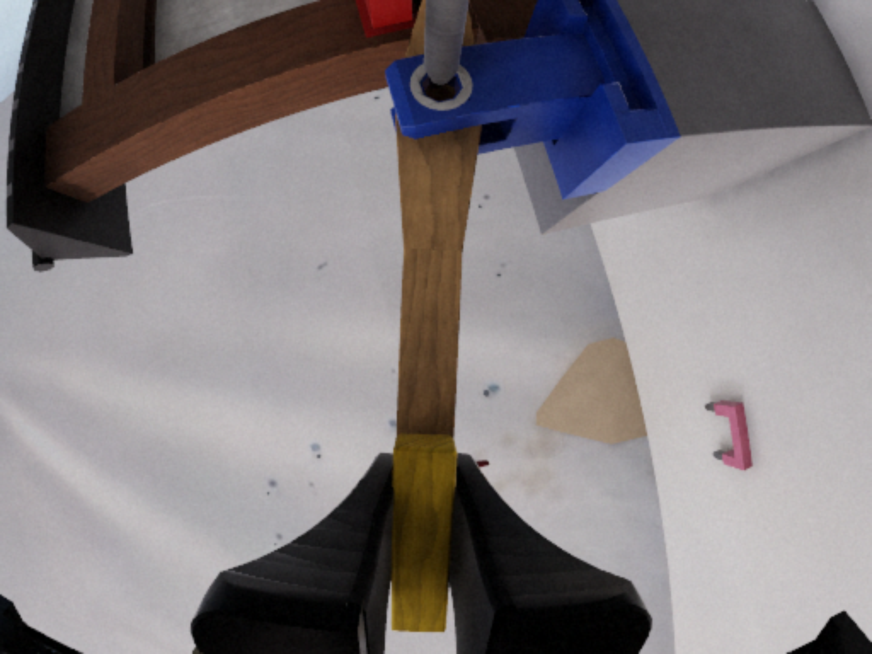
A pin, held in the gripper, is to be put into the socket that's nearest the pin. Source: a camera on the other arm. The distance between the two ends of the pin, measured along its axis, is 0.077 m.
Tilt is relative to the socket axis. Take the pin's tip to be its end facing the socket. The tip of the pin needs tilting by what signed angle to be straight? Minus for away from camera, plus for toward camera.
-4°
